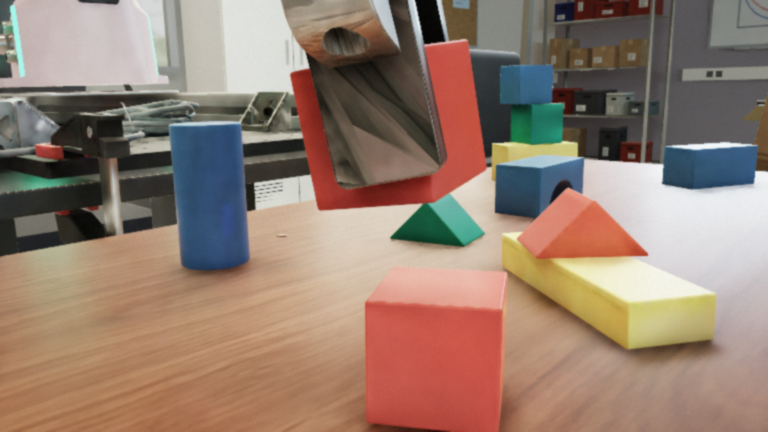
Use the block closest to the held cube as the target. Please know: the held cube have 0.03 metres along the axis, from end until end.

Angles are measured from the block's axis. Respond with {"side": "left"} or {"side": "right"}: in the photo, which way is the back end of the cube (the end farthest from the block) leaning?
{"side": "left"}
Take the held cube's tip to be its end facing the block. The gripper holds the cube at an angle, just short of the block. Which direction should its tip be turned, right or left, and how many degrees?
Left, 10 degrees
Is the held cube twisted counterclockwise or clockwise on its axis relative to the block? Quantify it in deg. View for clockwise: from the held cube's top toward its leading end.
clockwise, 17°
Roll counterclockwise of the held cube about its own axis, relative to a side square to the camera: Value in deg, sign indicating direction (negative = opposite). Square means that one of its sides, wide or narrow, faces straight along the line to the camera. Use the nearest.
-30
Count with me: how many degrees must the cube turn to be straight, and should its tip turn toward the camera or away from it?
2 degrees, toward the camera.
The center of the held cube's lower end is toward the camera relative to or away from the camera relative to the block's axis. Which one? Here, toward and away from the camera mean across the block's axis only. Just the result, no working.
toward
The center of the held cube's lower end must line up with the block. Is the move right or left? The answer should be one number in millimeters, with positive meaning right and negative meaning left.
8.0
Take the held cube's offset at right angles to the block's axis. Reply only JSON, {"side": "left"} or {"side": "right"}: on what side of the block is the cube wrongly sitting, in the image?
{"side": "left"}
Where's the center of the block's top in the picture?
(440, 284)
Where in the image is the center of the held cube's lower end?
(405, 190)
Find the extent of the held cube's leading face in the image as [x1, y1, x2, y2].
[317, 170, 488, 211]
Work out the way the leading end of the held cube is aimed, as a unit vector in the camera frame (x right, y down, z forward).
[0.19, 0.96, 0.21]
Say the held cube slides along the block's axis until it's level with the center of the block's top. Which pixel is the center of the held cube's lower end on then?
(406, 287)
